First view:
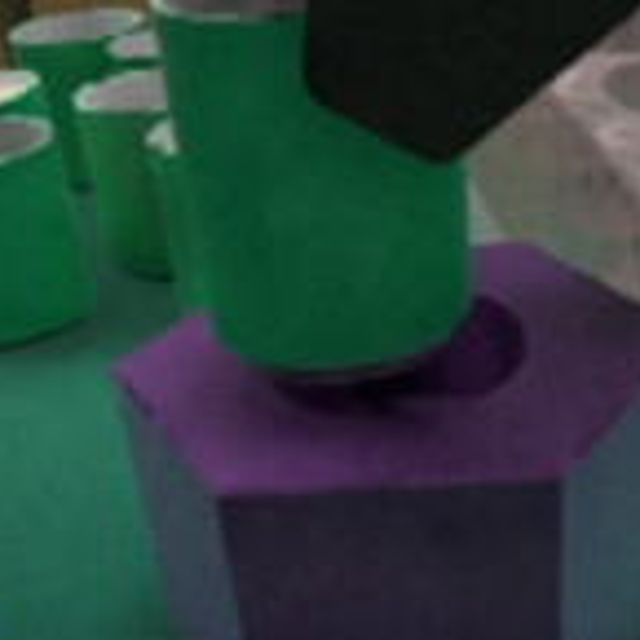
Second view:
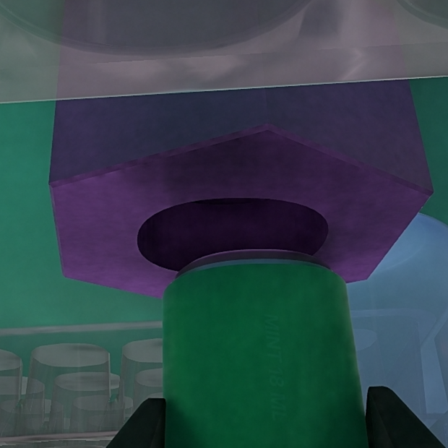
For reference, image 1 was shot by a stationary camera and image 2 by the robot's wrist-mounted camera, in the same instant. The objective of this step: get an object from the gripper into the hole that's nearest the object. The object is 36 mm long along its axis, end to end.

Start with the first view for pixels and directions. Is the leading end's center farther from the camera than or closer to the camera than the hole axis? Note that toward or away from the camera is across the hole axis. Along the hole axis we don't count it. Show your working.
The first view: leading end at [345, 335], hole at [395, 346]
The second view: leading end at [251, 272], hole at [232, 240]
Let g be the gap along the axis, d the offset away from the first view's camera, and s the offset to the right in the first view
s ≈ -5.4 mm
In the first view it looks 1.7 mm out along the axis: 0.9 g + 0.43 d + 0.01 s = 1.7
In the second view it looks 3.0 mm across the axis (right is positive): -1.0 d + 0.08 s = 3.0
Solving: g = 3.6 mm, d = -3.4 mm
So: Closer
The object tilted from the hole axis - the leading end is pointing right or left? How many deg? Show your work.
Leading end at [345, 335]
20 mm back along its center line: [323, 148]
If it were straight, that would be at [324, 148]
The difference has a component of 0.8 px left
At about 10.08 px/mm, that's 0.8 / 10.08 = 0.1 mm
Its rear end leans asin(0.1 / 20) = 0° that way
So: 0 deg
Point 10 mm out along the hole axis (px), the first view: [388, 261]
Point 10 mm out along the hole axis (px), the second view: [235, 297]
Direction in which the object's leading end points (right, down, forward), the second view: [-0.04, -0.86, 0.51]
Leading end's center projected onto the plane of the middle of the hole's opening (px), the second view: [250, 253]
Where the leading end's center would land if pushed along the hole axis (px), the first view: [348, 365]
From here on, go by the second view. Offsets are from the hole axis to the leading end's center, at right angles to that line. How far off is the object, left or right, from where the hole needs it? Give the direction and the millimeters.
2.9 mm right
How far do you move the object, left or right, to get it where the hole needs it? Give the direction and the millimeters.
2.9 mm left
